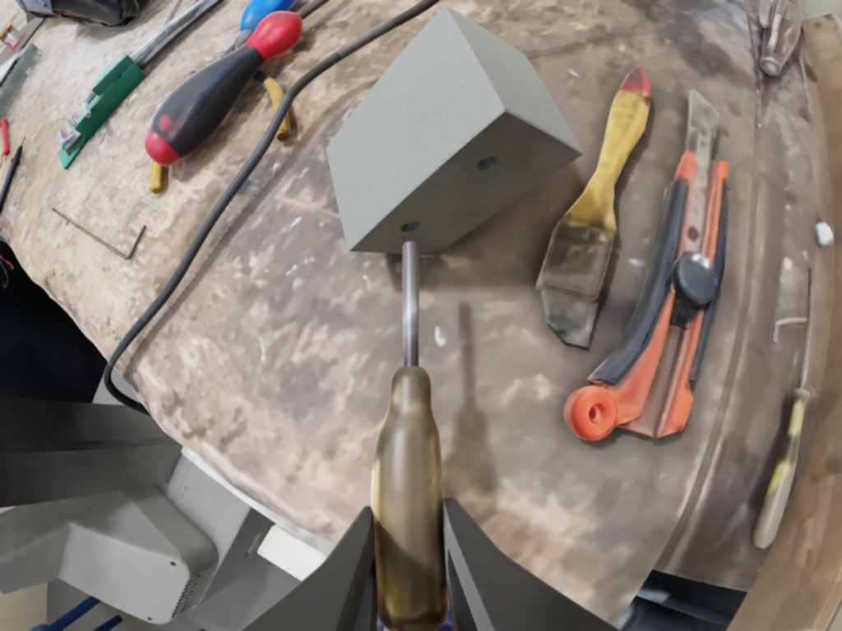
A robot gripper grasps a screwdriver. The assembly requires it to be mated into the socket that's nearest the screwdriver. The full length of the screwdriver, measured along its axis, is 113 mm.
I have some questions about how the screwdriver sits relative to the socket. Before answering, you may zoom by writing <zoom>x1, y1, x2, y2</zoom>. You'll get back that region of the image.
<zoom>350, 150, 510, 310</zoom>
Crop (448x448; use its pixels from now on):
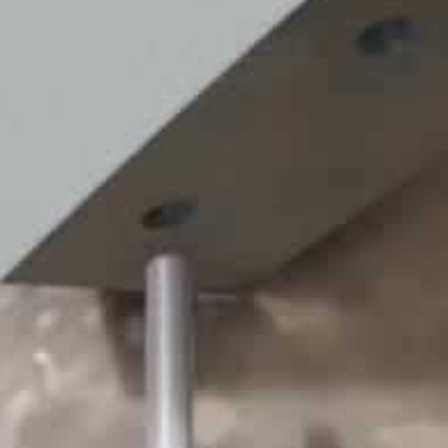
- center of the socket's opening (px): [168, 214]
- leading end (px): [167, 259]
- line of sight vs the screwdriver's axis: 65°
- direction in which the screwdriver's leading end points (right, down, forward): [-0.03, -0.97, 0.26]
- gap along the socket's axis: 7.7 mm
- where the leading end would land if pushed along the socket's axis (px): [149, 198]
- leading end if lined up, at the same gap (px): [185, 274]
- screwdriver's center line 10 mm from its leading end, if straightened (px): [192, 344]
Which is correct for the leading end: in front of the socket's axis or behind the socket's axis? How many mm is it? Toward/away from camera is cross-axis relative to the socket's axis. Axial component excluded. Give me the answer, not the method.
5.2 mm in front
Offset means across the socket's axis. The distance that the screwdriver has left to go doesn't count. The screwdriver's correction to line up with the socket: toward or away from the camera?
Away
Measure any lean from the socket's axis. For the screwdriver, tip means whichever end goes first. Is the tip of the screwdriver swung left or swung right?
It's swung right.
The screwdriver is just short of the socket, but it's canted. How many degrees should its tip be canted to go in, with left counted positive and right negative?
+14°
